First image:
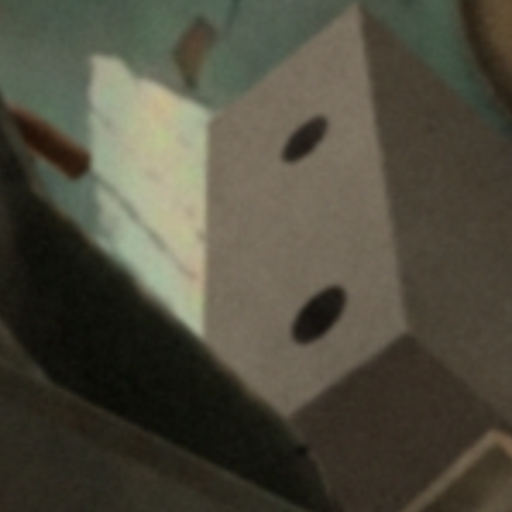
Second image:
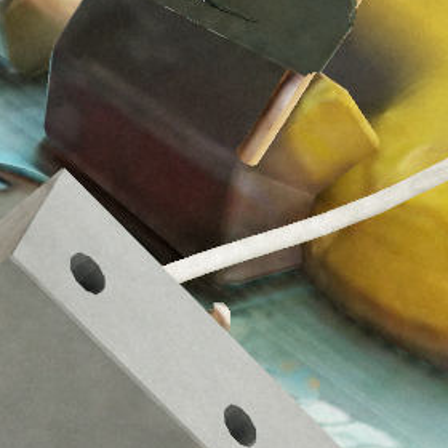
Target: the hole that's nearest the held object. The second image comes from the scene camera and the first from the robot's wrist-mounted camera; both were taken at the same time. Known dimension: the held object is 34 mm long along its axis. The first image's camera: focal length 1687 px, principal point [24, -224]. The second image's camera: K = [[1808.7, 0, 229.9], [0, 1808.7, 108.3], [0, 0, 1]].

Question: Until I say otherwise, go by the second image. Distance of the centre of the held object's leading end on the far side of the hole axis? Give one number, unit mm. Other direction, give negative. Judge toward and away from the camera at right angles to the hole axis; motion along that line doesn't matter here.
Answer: 7
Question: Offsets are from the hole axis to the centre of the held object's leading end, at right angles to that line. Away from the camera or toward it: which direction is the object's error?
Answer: Away from the camera.
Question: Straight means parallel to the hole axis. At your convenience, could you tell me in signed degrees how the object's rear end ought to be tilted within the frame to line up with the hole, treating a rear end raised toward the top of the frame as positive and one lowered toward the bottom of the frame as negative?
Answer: -17.4°
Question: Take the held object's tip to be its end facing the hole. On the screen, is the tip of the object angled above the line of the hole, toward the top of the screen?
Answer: No
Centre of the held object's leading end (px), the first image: [81, 165]
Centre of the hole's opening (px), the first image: [318, 314]
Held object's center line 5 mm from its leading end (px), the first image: [45, 145]
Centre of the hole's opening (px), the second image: [87, 273]
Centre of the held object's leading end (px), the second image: [246, 158]
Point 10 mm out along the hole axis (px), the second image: [134, 236]
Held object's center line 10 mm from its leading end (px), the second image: [280, 104]
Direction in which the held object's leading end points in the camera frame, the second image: [-0.48, 0.77, 0.41]
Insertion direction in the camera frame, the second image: [-0.71, 0.57, 0.41]
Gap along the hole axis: 28 mm
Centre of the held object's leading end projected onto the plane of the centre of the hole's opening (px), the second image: [112, 263]
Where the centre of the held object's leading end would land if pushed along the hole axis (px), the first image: [270, 332]
